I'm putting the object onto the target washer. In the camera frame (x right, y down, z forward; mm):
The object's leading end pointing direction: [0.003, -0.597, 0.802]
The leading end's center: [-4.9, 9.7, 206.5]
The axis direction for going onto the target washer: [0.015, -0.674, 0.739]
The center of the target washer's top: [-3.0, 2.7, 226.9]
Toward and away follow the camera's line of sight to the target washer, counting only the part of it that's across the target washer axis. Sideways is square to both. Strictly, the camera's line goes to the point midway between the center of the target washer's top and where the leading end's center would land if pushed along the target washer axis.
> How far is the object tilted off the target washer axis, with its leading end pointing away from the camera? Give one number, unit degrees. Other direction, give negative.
5.7
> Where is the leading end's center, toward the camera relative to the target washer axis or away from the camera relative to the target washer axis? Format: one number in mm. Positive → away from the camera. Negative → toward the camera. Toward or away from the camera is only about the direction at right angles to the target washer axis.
-8
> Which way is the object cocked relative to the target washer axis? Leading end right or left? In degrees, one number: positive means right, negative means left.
-0.5
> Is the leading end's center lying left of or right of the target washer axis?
left
